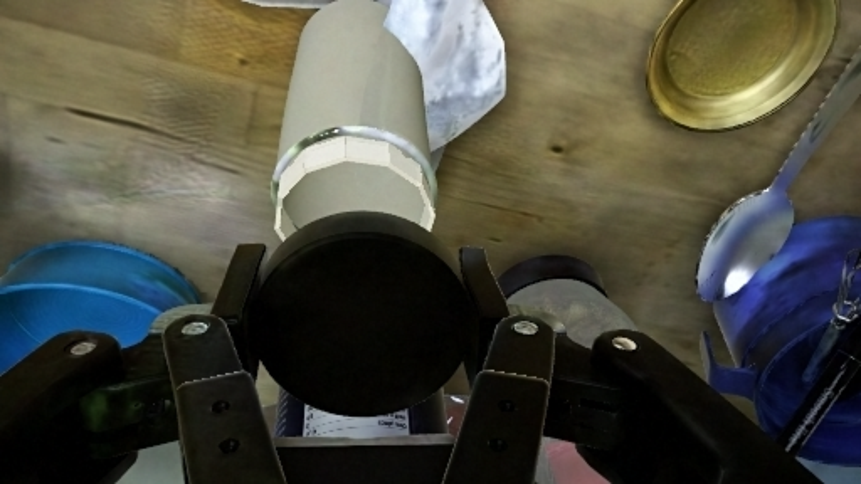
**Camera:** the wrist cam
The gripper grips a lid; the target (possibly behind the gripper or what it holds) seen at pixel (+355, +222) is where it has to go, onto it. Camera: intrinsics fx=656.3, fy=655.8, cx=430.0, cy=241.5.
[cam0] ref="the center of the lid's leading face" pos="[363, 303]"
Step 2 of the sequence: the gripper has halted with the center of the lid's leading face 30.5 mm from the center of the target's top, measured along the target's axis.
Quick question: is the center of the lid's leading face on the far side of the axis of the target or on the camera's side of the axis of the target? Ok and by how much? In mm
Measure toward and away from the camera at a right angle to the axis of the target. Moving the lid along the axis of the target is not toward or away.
far side, 0.3 mm

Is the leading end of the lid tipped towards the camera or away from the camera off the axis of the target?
away

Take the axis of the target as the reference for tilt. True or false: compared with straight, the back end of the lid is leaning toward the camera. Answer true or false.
true

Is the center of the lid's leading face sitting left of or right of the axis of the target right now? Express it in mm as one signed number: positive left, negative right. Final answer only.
-2.0

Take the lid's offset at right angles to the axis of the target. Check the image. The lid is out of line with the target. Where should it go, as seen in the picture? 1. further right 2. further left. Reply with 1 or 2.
2
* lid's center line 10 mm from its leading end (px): [363, 325]
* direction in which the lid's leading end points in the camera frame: [-0.09, -0.43, 0.90]
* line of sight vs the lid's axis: 30.5°
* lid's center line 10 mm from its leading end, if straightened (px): [363, 334]
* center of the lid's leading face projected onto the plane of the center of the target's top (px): [362, 223]
